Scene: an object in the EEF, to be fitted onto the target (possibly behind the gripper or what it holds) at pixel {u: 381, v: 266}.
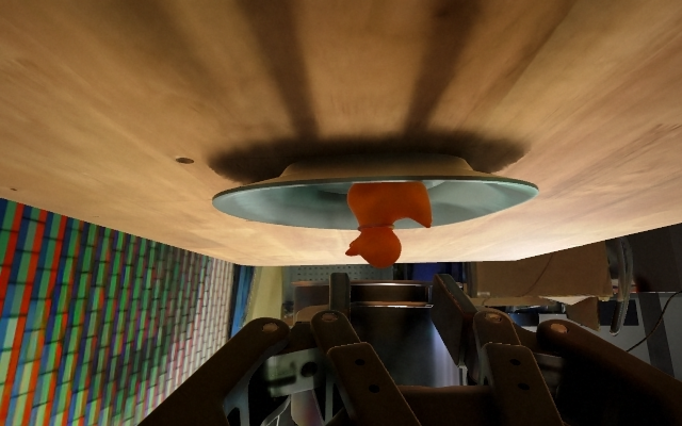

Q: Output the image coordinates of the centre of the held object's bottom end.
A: [374, 283]
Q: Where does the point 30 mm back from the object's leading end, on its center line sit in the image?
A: [375, 338]
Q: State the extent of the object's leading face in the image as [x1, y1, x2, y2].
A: [289, 279, 462, 286]
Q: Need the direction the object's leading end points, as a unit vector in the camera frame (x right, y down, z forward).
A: [0.00, -0.98, 0.22]
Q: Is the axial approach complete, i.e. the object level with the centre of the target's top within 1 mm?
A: No
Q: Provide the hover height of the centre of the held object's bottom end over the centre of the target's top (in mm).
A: 10 mm
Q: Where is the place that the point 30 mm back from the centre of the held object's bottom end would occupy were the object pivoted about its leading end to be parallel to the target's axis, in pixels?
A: [376, 338]
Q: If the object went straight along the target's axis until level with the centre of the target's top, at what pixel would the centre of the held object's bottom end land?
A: [373, 266]
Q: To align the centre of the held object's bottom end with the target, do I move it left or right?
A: Right
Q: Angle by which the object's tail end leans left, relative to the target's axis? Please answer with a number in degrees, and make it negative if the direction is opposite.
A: 1
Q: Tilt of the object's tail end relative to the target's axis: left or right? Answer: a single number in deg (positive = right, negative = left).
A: -1
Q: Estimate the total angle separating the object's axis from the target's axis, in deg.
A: 1°
